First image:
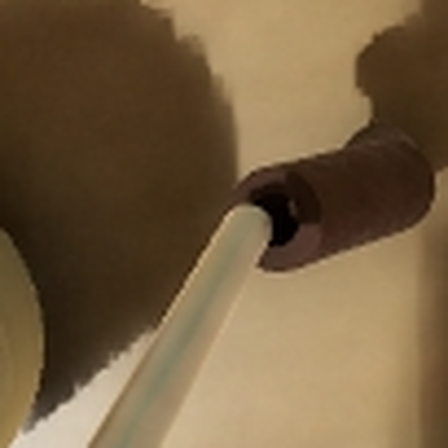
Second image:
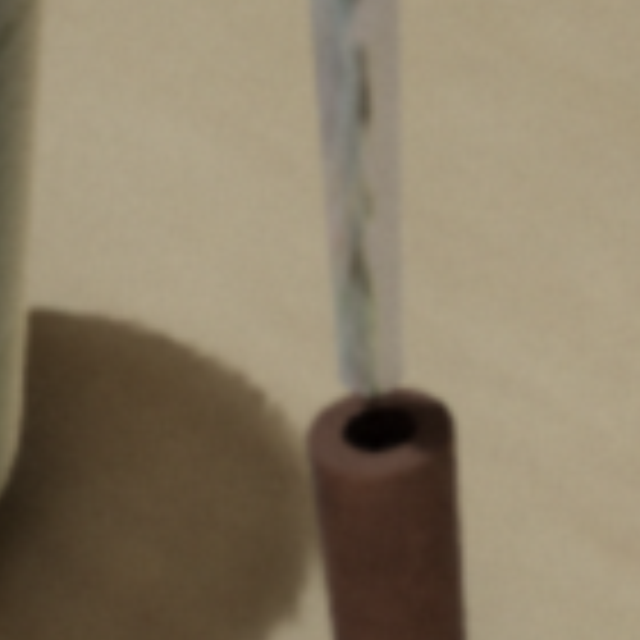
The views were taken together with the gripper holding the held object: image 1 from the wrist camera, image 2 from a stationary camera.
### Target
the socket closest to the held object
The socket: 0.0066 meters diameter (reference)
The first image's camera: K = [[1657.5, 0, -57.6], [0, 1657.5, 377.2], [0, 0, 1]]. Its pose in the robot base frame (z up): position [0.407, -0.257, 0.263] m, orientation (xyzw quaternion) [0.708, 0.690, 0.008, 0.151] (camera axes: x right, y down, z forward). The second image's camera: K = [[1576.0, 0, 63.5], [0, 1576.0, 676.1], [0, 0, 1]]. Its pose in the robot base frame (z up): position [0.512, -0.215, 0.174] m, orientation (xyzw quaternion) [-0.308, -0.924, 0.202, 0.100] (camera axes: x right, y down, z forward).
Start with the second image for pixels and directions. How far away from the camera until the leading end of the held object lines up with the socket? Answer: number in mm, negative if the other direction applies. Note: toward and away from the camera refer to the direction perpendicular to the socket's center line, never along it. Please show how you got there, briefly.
The second image: leading end at [371, 368], socket at [379, 429]
The first image: leading end at [248, 227], socket at [274, 220]
Let g be the gap along the axis, d the offset away from the second image's camera, and s the offset to the right in the second image
s ≈ -0.2 mm
In the second image it looks 5.3 mm out along the axis: 0.81 g + 0.59 d = 5.3
In the first image it looks 0.0 mm across the axis (down is positive): -0.85 d - 0.53 s = 0.0
Solving: g = 6.5 mm, d = 0.1 mm
=> -0.1
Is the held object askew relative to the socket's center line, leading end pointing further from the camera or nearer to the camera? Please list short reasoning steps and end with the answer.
If it were straight, the held object would be seen about 56° from end-on
It's seen about 37° from end-on
Its tail end leans 56 - 37 = 19° nearer to the camera, so its leading end points further from the camera
=> further
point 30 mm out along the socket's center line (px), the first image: [149, 256]
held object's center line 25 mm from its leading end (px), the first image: [204, 306]
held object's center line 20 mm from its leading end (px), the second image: [364, 206]
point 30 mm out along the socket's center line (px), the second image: [350, 108]
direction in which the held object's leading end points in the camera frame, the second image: [0.20, 0.44, 0.88]
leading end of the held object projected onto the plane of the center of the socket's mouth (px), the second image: [376, 428]
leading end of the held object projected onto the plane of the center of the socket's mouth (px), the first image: [272, 220]
